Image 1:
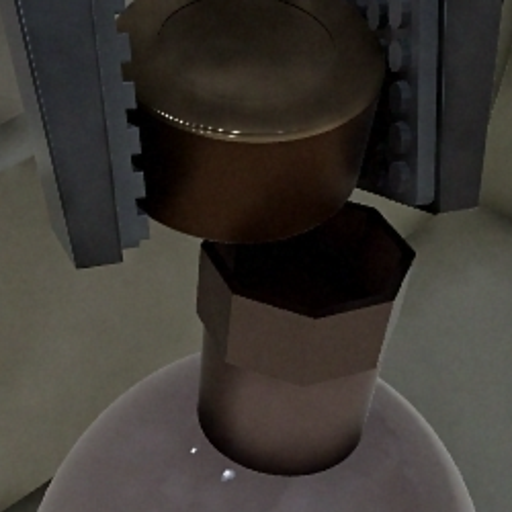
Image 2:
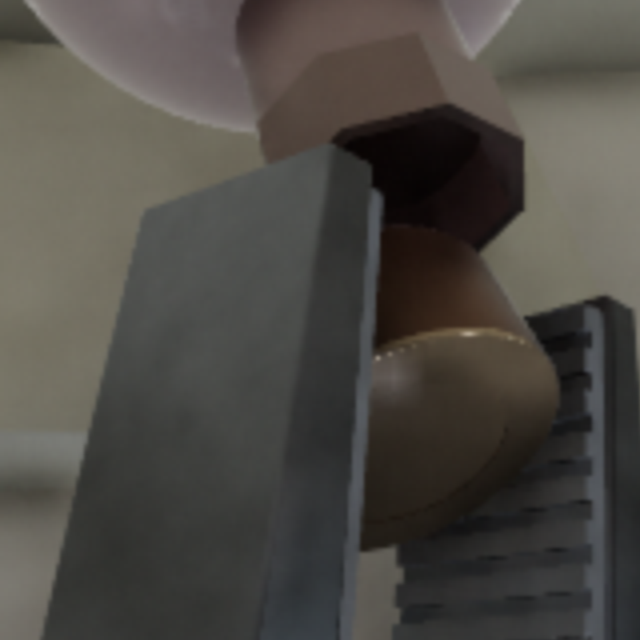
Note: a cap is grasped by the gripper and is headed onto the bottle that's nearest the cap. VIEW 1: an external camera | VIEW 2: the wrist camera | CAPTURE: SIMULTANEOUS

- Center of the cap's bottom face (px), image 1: (232, 157)
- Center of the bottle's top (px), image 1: (308, 248)
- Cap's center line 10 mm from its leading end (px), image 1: (241, 82)
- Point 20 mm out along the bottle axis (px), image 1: (338, 76)
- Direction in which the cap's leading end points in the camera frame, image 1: [-0.02, 0.55, 0.83]
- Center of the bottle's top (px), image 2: (405, 205)
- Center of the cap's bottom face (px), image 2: (350, 341)
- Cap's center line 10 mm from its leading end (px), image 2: (389, 418)
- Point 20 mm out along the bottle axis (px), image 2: (470, 380)
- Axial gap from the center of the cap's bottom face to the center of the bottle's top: 4.1 mm
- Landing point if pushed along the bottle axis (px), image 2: (341, 308)
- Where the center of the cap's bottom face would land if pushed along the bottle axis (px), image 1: (230, 188)
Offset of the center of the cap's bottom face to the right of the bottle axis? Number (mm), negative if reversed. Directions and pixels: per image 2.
-8.5
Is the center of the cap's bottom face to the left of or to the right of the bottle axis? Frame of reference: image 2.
Left
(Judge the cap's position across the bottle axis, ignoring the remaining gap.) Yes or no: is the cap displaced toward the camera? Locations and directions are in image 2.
No
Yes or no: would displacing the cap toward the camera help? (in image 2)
Yes
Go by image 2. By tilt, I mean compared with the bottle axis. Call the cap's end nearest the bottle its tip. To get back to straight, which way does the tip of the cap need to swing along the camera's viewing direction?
Toward the camera
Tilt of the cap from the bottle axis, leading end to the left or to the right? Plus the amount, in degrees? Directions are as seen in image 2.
Left, 8 deg
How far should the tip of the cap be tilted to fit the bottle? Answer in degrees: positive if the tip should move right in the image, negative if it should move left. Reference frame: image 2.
+8°
